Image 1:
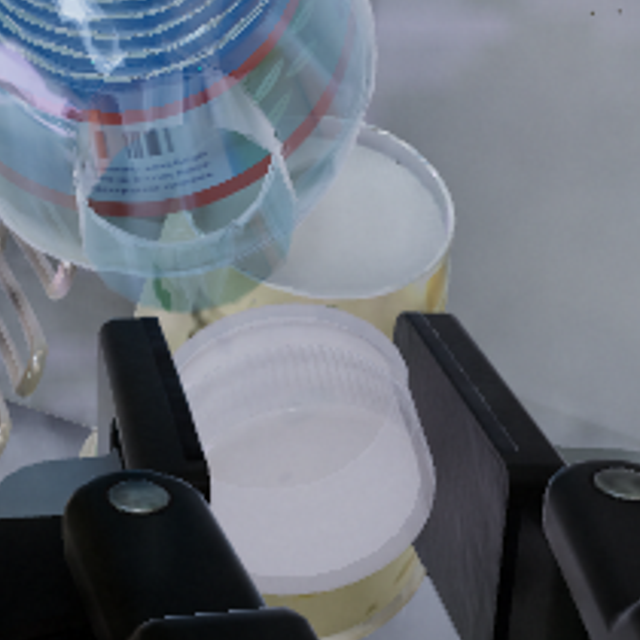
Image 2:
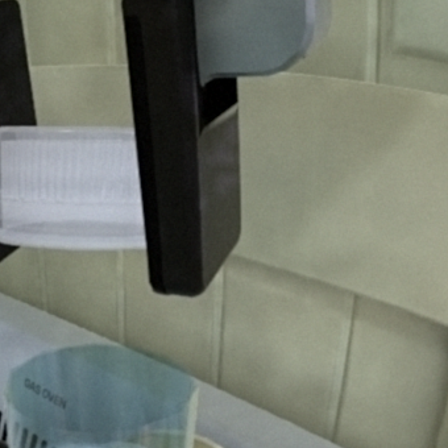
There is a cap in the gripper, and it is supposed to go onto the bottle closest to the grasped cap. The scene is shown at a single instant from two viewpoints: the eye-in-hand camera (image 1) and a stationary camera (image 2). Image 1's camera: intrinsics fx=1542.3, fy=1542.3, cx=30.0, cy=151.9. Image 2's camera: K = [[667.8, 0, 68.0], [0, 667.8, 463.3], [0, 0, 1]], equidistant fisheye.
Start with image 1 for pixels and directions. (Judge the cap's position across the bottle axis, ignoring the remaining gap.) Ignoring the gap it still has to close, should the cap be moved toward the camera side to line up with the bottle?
Yes
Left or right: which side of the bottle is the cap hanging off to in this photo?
right
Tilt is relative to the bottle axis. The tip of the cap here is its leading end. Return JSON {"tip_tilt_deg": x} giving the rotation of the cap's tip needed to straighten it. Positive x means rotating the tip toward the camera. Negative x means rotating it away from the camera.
{"tip_tilt_deg": -5}
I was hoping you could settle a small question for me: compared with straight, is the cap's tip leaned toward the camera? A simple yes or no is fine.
Yes
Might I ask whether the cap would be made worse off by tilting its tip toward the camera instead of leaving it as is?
Yes
